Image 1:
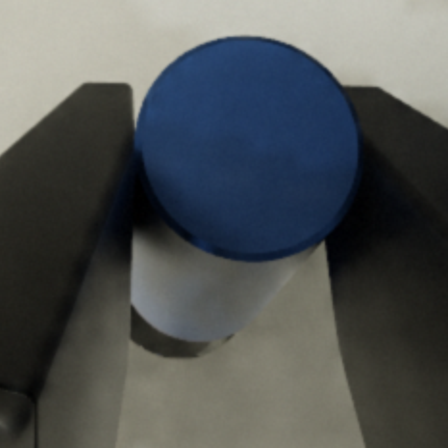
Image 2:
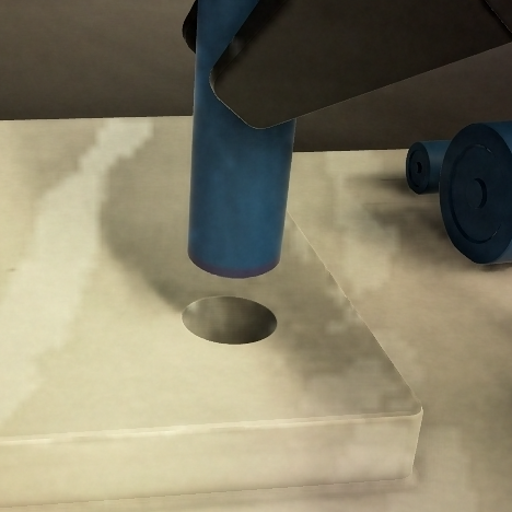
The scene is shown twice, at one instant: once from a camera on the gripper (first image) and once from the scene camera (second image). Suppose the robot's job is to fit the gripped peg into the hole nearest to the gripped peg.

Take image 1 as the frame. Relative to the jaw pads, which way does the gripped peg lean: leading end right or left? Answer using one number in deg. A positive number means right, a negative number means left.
-1
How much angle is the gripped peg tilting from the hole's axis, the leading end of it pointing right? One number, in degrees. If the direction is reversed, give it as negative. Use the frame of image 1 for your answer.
6
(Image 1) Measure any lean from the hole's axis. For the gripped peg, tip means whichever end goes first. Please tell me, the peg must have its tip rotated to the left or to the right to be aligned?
To the left.
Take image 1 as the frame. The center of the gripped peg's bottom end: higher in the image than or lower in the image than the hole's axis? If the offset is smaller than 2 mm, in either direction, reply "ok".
ok
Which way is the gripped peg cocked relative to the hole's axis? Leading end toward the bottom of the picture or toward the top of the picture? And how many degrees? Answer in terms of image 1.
Down, 2 deg
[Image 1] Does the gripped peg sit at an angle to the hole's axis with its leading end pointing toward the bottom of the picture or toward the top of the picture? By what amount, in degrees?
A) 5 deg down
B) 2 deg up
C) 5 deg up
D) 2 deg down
D
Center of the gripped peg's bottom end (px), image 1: (197, 261)
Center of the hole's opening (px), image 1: (179, 278)
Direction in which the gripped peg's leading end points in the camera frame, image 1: [-0.03, 0.37, 0.93]
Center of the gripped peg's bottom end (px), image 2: (233, 254)
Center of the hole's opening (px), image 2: (229, 318)
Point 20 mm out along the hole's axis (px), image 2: (236, 216)
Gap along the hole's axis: 13.1 mm
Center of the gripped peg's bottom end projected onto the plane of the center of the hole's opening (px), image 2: (229, 319)
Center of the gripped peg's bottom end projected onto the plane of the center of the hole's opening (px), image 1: (176, 277)
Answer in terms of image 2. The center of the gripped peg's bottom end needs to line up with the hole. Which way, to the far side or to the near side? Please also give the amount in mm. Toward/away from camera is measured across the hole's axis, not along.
Far side, 0.4 mm
